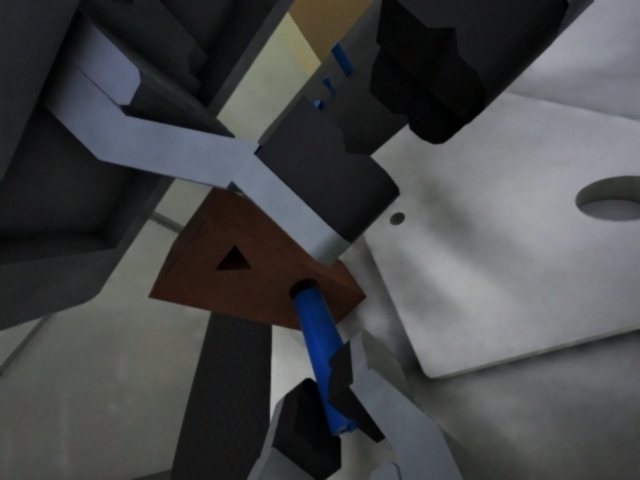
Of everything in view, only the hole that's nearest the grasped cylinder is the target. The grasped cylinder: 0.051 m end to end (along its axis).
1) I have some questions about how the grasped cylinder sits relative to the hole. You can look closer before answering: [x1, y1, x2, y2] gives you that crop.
[250, 230, 380, 360]
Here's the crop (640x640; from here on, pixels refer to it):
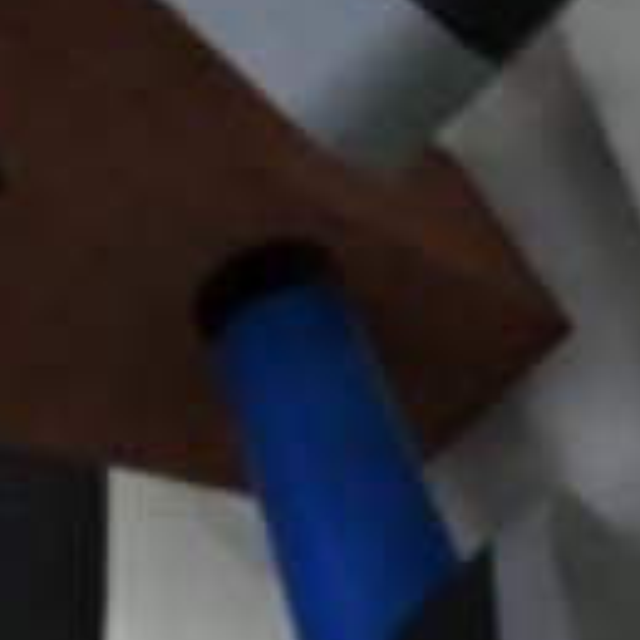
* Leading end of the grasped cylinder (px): (285, 333)

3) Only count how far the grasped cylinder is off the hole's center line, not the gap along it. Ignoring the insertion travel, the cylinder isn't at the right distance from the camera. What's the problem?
It's too far from the camera.

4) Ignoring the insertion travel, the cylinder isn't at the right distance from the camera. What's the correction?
Bring it closer to the camera.
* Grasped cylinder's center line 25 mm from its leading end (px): (370, 566)
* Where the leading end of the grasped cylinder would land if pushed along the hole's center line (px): (280, 319)
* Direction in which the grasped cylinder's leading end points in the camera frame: [-0.33, -0.53, 0.78]
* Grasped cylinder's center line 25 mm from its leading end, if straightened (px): (374, 566)
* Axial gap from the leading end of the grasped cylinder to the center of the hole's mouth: 2 mm

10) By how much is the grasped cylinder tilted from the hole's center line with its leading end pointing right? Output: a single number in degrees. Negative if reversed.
1
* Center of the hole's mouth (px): (271, 297)
